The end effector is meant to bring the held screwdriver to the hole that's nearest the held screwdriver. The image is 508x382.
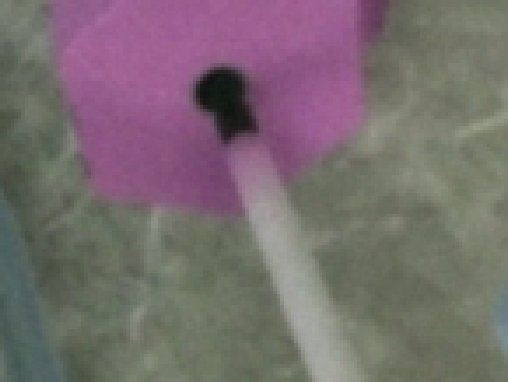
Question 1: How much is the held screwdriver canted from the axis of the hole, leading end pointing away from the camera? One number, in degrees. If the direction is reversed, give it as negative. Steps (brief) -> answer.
Leading end at (226, 100)
50 mm back along its center line: (325, 346)
If it were straight, that would be at (312, 322)
The difference has a component of 27.9 px further from the camera
At about 6.03 px/mm, that's 27.9 / 6.03 = 4.6 mm
Its rear end leans asin(4.6 / 50) = 5° that way, so its leading end points nearer to the camera
=> -5

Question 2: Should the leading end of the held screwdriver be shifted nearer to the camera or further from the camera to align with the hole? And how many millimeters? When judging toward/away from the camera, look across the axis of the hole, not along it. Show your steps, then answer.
Leading end at (226, 100), hole at (220, 90)
Gap along the axis ≈ 0.1 mm
Pushed straight in, it lands at (226, 99)
Its miss has a component of 11.0 px further from the camera
Scale that way ≈ 5.64 px/mm
Offset = 11.0 / 5.64 = 2.0 mm
=> 2.0 mm nearer

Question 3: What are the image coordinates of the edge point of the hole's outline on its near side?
(213, 70)

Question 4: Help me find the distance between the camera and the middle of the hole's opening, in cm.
15.6 cm

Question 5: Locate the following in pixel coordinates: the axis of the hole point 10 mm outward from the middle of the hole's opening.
(232, 125)
